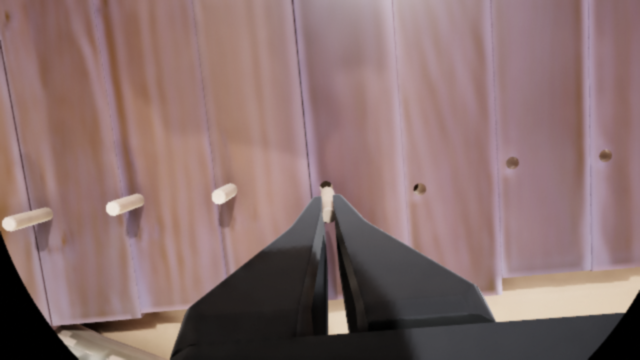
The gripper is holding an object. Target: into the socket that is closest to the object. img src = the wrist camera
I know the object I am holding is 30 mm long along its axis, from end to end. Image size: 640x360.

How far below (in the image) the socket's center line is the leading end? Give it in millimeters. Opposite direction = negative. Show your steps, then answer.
Leading end at (327, 192), socket at (326, 187)
Gap along the axis ≈ 4.2 mm
Pushed straight in, it lands at (327, 191)
Its miss has a component of 4.0 px toward the bottom of the picture
Scale that way ≈ 2.32 px/mm
Offset = 4.0 / 2.32 = 1.7 mm
So: +1.7
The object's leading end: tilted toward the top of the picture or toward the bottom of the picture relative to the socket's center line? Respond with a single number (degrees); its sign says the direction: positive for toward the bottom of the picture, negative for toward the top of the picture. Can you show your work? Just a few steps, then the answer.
Leading end at (327, 192)
30 mm back along its center line: (328, 215)
If it were straight, that would be at (329, 205)
The difference has a component of 10.1 px toward the bottom of the picture
At about 2.94 px/mm, that's 10.1 / 2.94 = 3.4 mm
Its tail end leans asin(3.4 / 30) = 7° that way, so its leading end points toward the top of the picture
So: -7
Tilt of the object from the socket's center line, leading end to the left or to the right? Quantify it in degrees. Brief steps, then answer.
Leading end at (327, 192)
30 mm back along its center line: (328, 215)
If it were straight, that would be at (329, 205)
The difference has a component of 0.8 px to the left
At about 2.99 px/mm, that's 0.8 / 2.99 = 0.3 mm
Its tail end leans asin(0.3 / 30) = 1° that way, so its leading end points to the right
So: 1 deg right
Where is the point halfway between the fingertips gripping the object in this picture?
(328, 209)
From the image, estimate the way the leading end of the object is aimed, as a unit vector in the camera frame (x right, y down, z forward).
[0.01, -0.23, 0.97]
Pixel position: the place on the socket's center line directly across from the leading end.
(326, 188)
